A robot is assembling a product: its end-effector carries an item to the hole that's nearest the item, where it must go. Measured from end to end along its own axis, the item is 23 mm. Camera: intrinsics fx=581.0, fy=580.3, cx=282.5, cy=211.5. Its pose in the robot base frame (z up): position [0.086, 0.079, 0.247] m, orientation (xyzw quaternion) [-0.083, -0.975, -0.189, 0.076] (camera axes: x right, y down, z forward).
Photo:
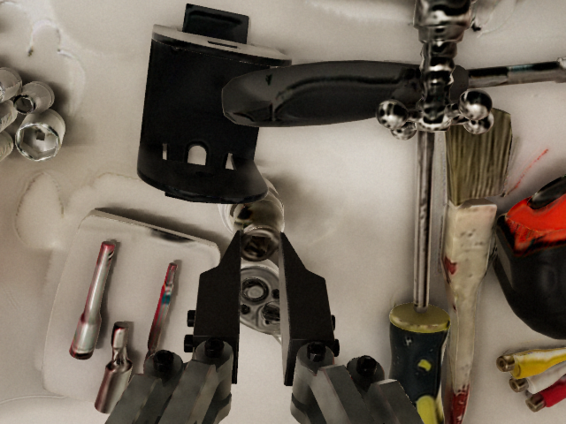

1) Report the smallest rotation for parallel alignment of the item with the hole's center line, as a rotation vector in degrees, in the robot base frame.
[12, -9, 0]
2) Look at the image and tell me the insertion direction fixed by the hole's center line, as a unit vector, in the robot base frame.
[0.00, 0.00, -1.00]
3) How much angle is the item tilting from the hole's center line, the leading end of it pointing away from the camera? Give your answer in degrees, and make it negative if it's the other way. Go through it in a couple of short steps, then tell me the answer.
If it were straight, the item would be seen about 23° from end-on
It's seen about 34° from end-on
Its tail end leans 34 - 23 = 11° further from the camera, so its leading end points nearer to the camera
=> -11
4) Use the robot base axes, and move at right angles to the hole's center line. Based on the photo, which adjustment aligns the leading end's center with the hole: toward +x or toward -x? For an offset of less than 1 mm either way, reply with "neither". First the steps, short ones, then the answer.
Move to the right ≈ -1.7 mm, along [-0.98, -0.19, 0.00]
Move further from the camera ≈ 6.7 mm, along [-0.19, 0.98, 0.00]
x: -1.7 × -0.98 + 6.7 × -0.19 = 0.4 mm
=> neither
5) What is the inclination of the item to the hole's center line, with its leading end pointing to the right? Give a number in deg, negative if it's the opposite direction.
11
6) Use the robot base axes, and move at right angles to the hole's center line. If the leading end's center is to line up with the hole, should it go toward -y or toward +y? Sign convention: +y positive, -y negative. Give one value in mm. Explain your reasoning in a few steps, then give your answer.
Move to the right ≈ -1.7 mm, along [-0.98, -0.19, 0.00]
Move further from the camera ≈ 6.7 mm, along [-0.19, 0.98, 0.00]
y: -1.7 × -0.19 + 6.7 × 0.98 = 6.9 mm
=> 6.9
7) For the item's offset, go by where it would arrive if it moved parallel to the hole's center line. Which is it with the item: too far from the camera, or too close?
Too close to the camera, 6.7 mm.
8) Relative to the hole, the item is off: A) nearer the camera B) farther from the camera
A
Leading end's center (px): [258, 213]
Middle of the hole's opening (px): [254, 215]
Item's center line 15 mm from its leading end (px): [258, 235]
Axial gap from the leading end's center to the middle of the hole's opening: 15.3 mm
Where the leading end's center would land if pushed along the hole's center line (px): [253, 200]
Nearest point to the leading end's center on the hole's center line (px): [259, 229]
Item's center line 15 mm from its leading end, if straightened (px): [263, 227]
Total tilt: 15°
